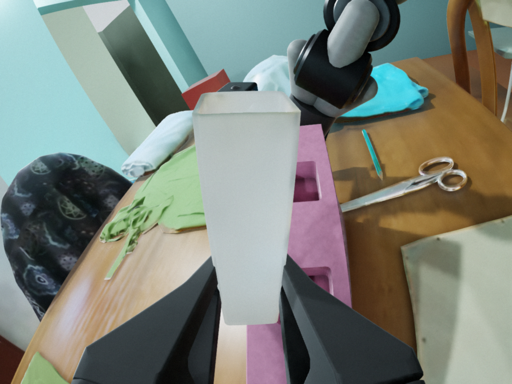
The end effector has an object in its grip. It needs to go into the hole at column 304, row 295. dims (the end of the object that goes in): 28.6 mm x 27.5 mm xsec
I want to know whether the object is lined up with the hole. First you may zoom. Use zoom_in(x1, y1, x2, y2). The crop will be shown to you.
zoom_in(90, 94, 380, 384)
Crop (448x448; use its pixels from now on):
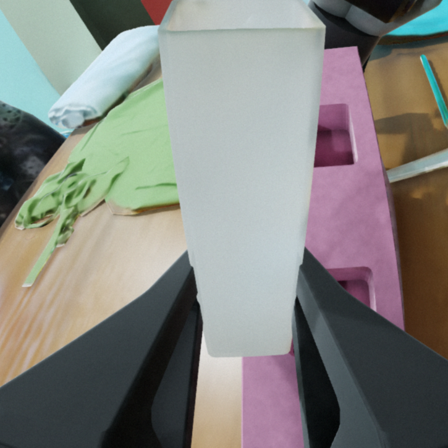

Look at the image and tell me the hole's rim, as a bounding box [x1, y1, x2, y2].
[285, 263, 379, 359]

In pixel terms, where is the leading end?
(246, 322)

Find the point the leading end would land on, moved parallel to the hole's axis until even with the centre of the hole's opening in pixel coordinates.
(253, 326)

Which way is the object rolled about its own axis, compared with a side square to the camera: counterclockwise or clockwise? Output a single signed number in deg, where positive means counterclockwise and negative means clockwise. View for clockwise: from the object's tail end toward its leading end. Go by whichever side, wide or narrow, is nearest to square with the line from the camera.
2

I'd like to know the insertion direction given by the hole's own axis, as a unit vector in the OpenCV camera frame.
[0.18, 0.52, 0.83]

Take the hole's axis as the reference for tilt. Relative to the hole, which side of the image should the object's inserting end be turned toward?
Right

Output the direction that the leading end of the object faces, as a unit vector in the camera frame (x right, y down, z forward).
[0.00, 0.83, 0.56]

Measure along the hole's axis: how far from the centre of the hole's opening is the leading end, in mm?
Unclear from nearly end-on: roughly 8 to 24 mm. A side view would settle it.

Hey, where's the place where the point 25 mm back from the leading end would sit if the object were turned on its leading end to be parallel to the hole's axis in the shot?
(228, 311)

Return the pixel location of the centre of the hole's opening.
(331, 311)

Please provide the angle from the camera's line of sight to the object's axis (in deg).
32

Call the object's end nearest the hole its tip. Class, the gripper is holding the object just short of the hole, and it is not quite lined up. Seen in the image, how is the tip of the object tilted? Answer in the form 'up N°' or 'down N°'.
down 24°

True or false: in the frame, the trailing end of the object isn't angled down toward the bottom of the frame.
True

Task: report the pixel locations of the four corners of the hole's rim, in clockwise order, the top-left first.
(285, 271), (371, 263), (379, 352), (287, 359)

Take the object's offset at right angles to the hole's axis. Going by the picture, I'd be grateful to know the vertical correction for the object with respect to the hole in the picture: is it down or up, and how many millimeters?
Up, 4.4 mm

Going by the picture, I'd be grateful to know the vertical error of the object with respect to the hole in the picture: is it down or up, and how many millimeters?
Down, 4.4 mm

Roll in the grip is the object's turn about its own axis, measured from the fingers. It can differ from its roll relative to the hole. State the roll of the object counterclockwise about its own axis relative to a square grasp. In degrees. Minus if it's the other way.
4

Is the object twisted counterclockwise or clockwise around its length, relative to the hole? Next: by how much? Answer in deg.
7 deg counterclockwise

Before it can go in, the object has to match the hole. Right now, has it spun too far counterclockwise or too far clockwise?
counterclockwise

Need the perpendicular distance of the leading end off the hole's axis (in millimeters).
29.6
